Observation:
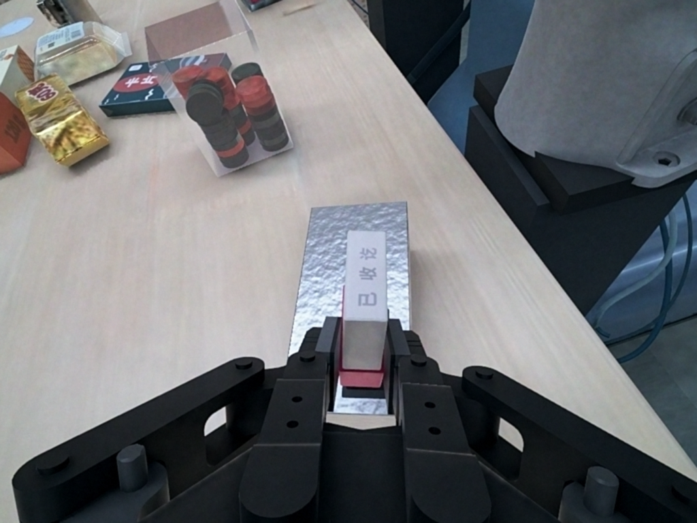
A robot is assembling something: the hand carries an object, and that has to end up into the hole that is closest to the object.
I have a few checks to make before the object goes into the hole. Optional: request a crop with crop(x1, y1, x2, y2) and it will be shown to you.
crop(240, 230, 490, 480)
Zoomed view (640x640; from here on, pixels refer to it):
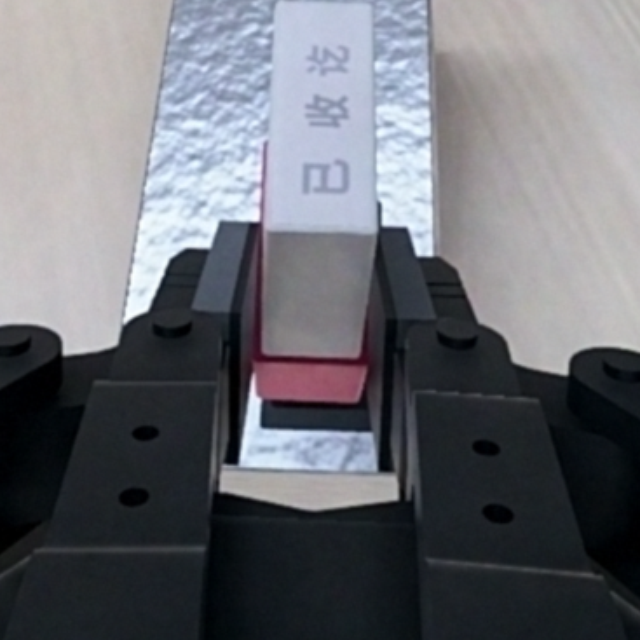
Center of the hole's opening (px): [324, 308]
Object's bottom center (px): [309, 292]
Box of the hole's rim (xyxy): [270, 217, 372, 410]
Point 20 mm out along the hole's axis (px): [310, 269]
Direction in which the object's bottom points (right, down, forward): [0.00, 0.54, 0.84]
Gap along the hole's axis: 21.7 mm
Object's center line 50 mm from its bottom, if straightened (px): [258, 158]
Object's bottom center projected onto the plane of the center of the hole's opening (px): [324, 332]

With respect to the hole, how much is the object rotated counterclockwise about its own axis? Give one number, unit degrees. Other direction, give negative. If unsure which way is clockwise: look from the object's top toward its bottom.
2

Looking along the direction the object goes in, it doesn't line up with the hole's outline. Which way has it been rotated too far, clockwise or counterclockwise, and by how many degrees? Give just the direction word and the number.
counterclockwise 2

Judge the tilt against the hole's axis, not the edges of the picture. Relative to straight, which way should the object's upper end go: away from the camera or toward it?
Its upper end should go away from the camera.

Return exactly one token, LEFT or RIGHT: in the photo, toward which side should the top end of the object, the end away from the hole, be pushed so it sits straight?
LEFT

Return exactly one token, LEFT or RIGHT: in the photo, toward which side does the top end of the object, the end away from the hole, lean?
RIGHT

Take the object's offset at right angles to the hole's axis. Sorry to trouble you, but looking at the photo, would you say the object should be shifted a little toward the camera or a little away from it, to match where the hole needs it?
away

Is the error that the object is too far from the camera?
No
